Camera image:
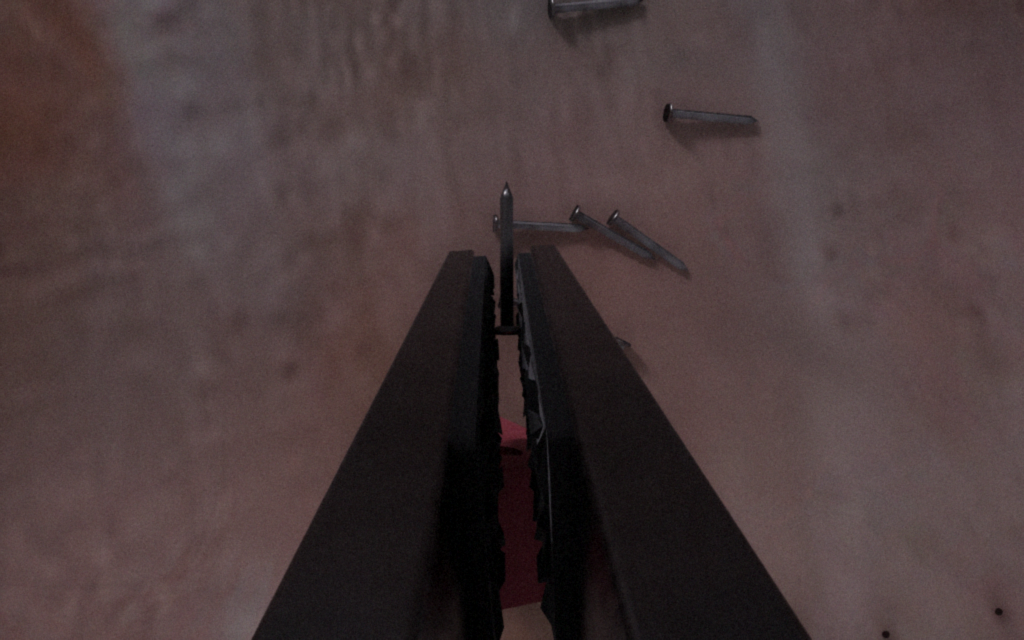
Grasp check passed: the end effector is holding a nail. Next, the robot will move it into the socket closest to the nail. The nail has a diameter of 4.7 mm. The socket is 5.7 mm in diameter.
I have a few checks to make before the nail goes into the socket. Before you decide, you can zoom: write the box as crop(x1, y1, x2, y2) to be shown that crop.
crop(270, 80, 660, 470)
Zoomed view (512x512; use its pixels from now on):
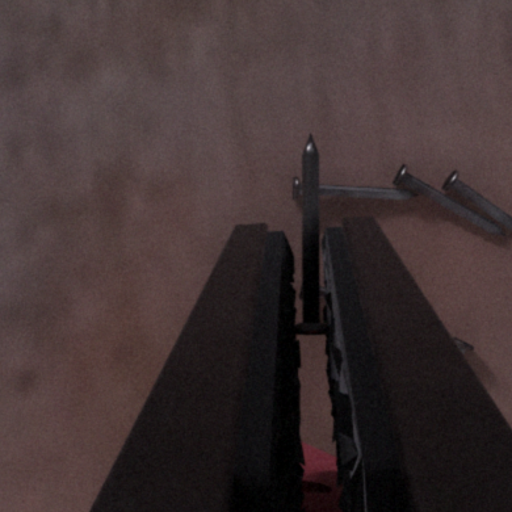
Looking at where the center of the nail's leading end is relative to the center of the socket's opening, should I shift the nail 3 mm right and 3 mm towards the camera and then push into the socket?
No. That move goes the wrong way. Tilt the nail's rear end 8° right and 5° away from the camera, pivoting on its leading end. Shift the nail 3 mm right and 3 mm away from the camera. Then guide it straight in.
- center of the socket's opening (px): (310, 486)
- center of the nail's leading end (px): (311, 332)
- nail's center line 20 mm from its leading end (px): (310, 167)
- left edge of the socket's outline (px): (288, 483)
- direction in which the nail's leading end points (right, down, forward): [0.00, 1.00, 0.09]
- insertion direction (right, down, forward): [-0.14, 0.99, 0.00]
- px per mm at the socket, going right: 7.9
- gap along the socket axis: 20 mm
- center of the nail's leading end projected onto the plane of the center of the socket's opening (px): (289, 490)
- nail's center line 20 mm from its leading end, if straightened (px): (333, 171)
